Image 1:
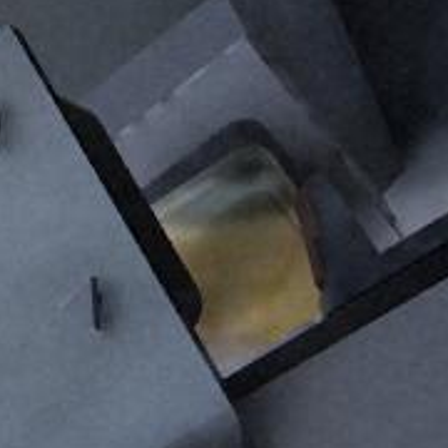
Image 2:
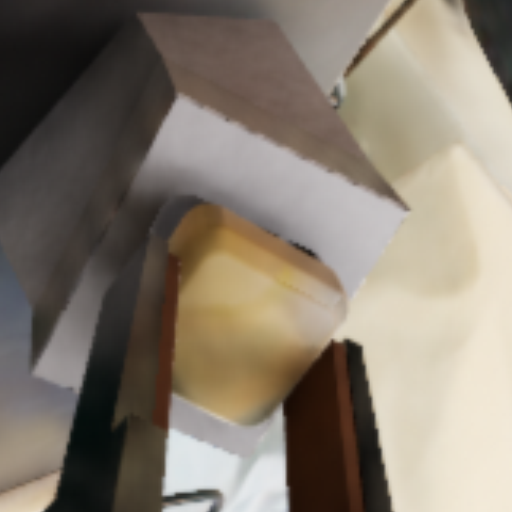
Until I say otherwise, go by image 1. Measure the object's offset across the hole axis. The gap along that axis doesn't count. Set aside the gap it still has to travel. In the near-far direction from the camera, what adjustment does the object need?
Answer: Move it nearer the camera.
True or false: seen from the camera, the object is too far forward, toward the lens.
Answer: False
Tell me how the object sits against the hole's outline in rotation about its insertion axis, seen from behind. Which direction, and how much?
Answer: Clockwise, 4 degrees
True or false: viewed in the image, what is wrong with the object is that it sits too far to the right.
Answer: False
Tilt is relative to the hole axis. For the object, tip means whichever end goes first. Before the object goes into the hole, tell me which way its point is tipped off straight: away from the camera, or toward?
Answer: Away
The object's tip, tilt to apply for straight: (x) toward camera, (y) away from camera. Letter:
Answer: x
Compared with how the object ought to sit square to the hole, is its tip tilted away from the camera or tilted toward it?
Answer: Away from the camera
